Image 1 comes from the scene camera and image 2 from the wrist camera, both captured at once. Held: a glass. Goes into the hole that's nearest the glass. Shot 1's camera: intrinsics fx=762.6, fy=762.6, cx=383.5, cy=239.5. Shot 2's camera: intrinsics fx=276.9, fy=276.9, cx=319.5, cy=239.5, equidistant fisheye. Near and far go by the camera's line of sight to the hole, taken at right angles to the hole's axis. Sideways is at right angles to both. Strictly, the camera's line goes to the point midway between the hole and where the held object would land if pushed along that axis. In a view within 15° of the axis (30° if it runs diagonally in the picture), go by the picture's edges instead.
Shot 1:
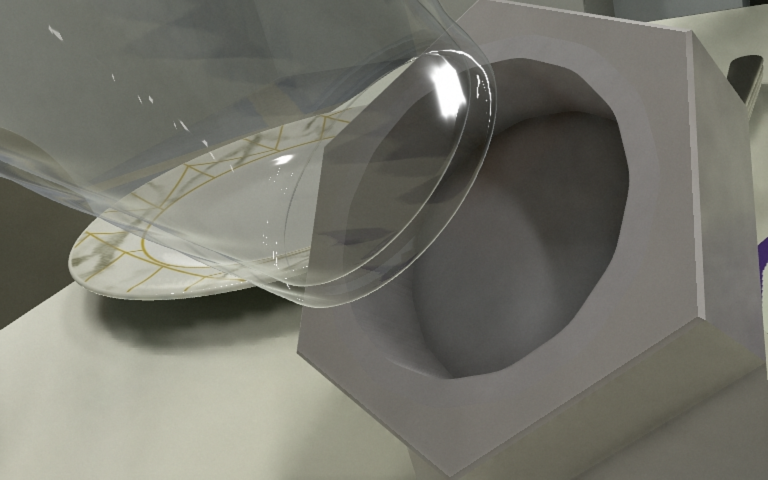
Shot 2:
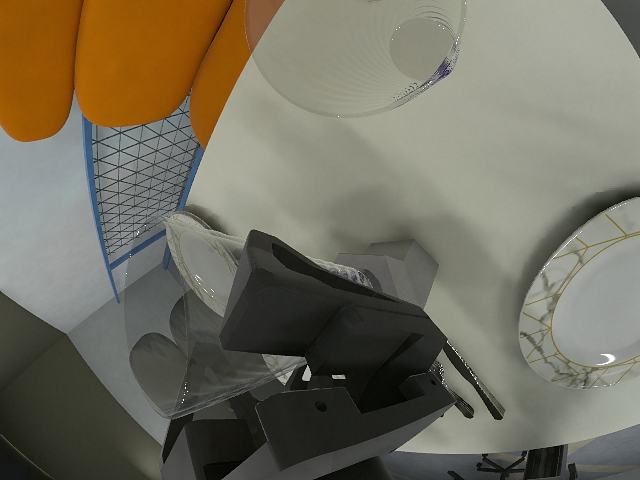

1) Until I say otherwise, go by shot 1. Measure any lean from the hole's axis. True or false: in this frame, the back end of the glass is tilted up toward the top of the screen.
True
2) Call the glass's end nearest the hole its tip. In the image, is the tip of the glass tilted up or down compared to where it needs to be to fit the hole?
down
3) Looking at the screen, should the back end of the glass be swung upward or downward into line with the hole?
downward
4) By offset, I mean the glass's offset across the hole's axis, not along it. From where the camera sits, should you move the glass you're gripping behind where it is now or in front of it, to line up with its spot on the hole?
In front
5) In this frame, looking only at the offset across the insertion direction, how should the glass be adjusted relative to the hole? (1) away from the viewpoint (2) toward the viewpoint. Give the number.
2
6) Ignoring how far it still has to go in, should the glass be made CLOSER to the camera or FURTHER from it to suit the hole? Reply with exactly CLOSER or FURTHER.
CLOSER
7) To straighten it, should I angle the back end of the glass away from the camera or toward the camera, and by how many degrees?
Toward the camera, 10.7 degrees
